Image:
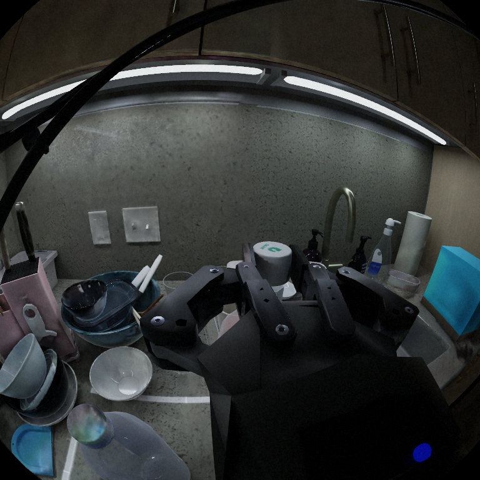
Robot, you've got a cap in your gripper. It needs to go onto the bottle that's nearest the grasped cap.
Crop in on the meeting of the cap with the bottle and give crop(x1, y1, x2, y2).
crop(230, 210, 340, 320)
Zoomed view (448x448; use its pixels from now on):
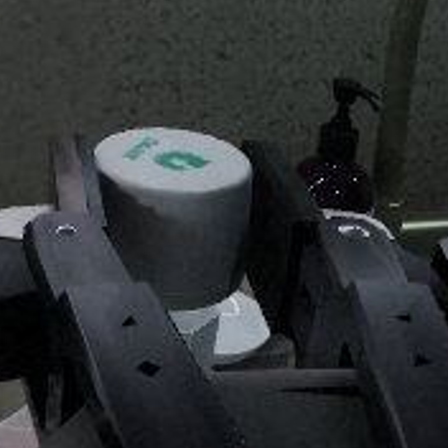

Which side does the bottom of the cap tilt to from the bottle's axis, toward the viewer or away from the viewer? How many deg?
1° away

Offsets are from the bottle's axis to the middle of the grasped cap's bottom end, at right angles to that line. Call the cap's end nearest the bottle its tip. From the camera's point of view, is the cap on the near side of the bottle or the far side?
The near side.

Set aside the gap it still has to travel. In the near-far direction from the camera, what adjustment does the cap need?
Move it farther from the camera.

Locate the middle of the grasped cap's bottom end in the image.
(160, 265)

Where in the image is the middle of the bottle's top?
(158, 300)

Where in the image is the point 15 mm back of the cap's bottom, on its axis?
(168, 197)

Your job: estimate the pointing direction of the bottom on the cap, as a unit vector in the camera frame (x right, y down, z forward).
[-0.04, 0.92, 0.38]

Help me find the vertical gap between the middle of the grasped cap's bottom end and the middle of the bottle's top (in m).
0.016

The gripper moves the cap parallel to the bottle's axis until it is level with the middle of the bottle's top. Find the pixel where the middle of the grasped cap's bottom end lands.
(152, 331)

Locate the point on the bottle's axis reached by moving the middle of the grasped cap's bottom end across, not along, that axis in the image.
(166, 236)
